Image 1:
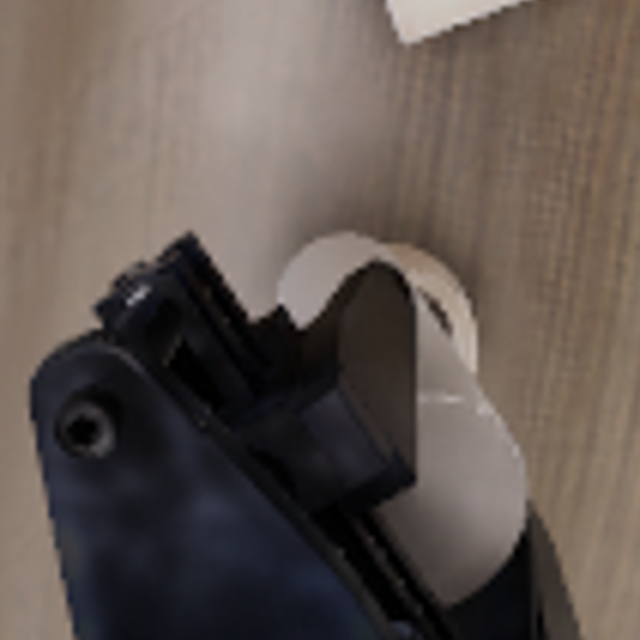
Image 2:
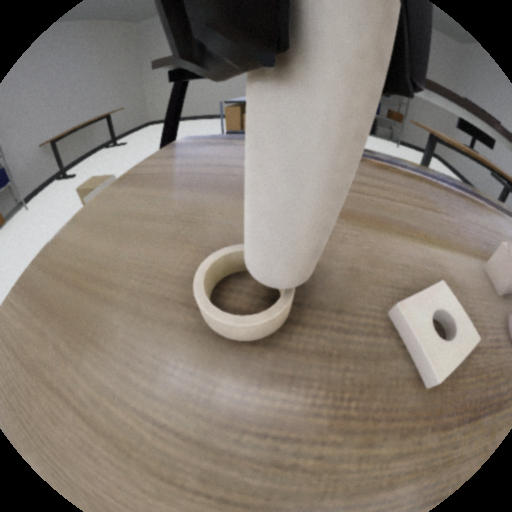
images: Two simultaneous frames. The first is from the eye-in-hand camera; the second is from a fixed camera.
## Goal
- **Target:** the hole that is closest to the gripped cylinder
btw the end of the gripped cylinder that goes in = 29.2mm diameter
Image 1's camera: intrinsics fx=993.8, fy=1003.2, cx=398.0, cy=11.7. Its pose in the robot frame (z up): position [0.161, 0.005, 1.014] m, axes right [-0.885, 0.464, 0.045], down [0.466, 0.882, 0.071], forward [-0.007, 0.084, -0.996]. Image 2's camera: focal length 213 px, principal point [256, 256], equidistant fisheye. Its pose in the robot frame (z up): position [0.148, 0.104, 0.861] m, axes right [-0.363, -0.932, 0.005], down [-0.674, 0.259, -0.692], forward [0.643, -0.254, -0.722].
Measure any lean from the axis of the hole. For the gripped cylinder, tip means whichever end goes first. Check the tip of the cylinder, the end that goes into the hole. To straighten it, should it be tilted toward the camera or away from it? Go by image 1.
Toward the camera
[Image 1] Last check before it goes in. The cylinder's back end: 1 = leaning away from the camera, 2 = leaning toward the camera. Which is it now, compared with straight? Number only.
2
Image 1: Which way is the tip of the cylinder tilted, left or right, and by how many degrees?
Left, 7 degrees
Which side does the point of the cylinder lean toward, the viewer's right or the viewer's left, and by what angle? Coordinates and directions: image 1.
The viewer's left, 7°
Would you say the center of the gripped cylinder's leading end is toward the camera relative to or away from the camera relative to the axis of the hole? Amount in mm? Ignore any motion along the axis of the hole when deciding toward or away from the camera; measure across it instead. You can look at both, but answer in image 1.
Toward, 13.9 mm
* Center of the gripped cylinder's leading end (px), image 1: [343, 299]
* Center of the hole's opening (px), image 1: [387, 353]
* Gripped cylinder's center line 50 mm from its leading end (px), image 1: [376, 387]
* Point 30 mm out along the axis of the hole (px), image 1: [392, 416]
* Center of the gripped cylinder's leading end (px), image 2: [280, 257]
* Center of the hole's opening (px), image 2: [243, 278]
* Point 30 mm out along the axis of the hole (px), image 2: [240, 215]
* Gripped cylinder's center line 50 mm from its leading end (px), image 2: [304, 139]
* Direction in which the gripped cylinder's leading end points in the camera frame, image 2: [-0.04, 0.59, 0.80]
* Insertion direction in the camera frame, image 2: [0.00, 0.69, 0.72]
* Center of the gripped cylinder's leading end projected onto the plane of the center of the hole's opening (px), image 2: [279, 262]
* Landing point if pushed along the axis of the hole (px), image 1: [343, 294]
